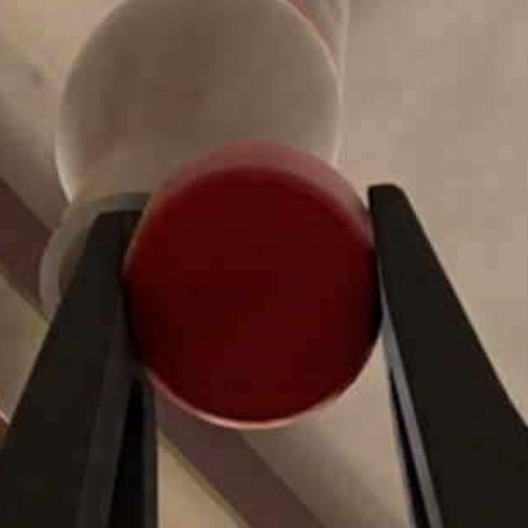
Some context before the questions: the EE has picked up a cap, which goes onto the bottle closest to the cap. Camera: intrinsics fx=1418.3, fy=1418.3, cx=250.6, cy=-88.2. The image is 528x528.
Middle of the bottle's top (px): [137, 287]
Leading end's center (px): [256, 262]
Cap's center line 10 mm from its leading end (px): [253, 288]
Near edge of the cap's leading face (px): [290, 143]
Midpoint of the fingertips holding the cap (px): [252, 227]
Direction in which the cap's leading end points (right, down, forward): [0.04, 0.00, 1.00]
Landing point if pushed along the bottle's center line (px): [259, 245]
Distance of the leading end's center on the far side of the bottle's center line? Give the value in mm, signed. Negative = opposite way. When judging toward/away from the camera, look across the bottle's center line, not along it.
-8.5
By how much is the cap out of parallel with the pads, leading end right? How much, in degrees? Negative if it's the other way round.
0
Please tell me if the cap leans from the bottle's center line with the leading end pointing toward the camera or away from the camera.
Away
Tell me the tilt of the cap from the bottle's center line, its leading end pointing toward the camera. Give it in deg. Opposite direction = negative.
-10
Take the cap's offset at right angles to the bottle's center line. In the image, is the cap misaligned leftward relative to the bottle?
No
